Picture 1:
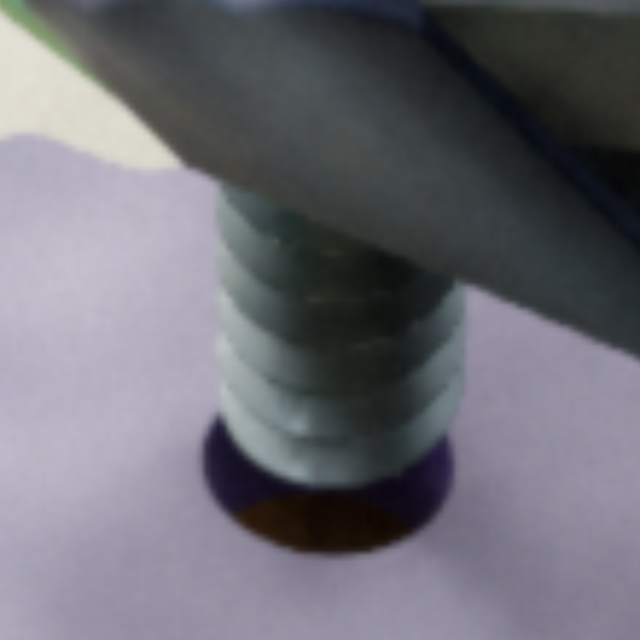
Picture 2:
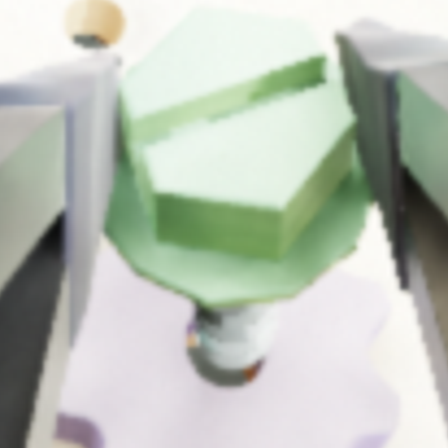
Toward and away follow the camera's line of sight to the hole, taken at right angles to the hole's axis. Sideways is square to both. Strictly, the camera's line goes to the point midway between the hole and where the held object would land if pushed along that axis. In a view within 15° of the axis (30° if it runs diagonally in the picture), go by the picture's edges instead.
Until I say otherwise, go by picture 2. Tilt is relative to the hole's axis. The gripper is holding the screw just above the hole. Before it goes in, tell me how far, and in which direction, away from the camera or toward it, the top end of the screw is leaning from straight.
5 degrees, toward the camera
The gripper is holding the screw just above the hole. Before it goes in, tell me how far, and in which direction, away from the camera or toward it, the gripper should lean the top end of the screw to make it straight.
5 degrees, away from the camera
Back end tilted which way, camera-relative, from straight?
Toward the camera.
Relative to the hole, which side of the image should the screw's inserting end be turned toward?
Left
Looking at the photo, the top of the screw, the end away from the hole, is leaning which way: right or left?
left
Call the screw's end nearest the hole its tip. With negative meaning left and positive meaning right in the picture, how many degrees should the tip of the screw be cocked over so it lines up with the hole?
-10°
